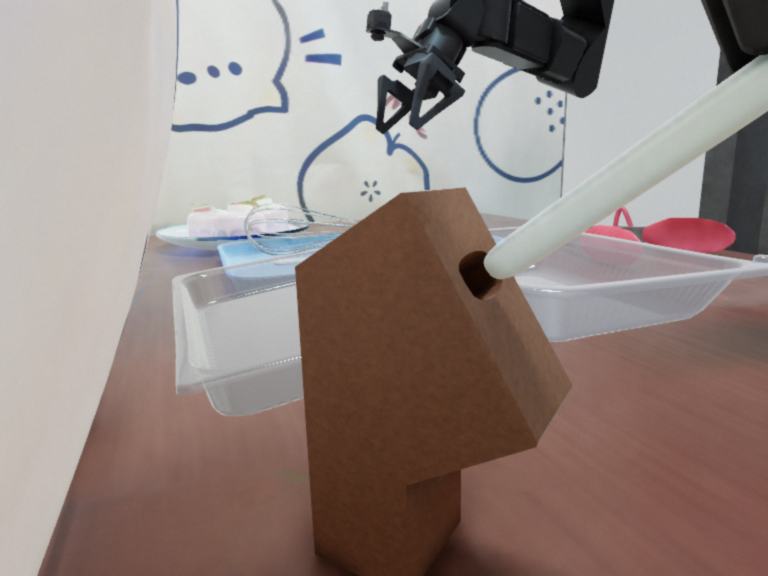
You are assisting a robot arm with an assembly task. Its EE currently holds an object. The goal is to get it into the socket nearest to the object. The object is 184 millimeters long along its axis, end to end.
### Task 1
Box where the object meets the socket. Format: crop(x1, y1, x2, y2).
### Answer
crop(338, 0, 768, 430)
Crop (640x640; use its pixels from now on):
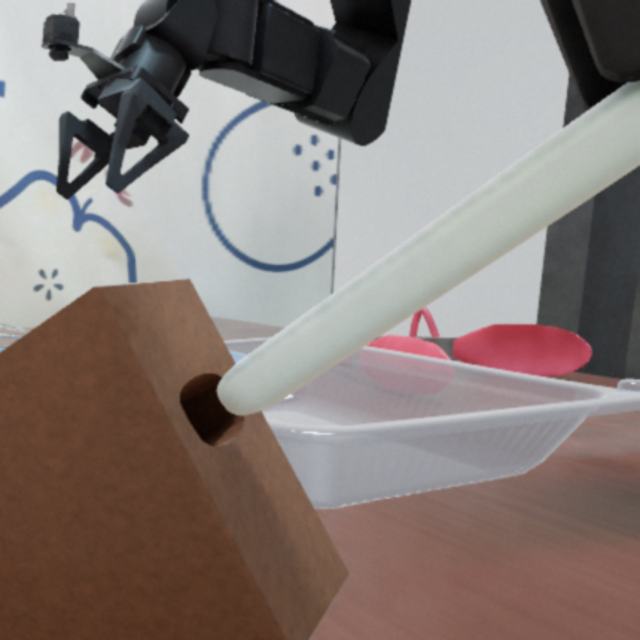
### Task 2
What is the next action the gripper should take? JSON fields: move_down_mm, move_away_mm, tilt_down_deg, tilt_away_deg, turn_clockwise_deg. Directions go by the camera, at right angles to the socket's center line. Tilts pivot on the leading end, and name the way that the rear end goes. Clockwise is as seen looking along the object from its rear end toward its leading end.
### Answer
{"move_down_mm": -0.2, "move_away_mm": 1.9, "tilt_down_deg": 7, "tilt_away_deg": 3, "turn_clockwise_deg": 0}
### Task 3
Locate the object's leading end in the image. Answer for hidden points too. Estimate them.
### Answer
[227, 402]
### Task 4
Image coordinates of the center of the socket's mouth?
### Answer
[214, 408]
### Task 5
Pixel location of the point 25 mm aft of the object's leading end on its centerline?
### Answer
[370, 303]
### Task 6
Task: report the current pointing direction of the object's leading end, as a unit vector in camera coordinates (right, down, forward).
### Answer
[-0.64, 0.51, 0.57]
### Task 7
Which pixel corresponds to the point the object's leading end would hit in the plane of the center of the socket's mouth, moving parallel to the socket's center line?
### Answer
[210, 411]
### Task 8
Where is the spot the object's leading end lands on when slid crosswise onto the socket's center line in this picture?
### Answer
[231, 399]
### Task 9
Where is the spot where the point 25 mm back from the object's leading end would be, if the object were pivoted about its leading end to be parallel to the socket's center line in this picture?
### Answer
[384, 320]
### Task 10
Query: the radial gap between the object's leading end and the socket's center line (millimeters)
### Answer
1.9
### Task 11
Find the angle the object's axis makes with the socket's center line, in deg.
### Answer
7.2
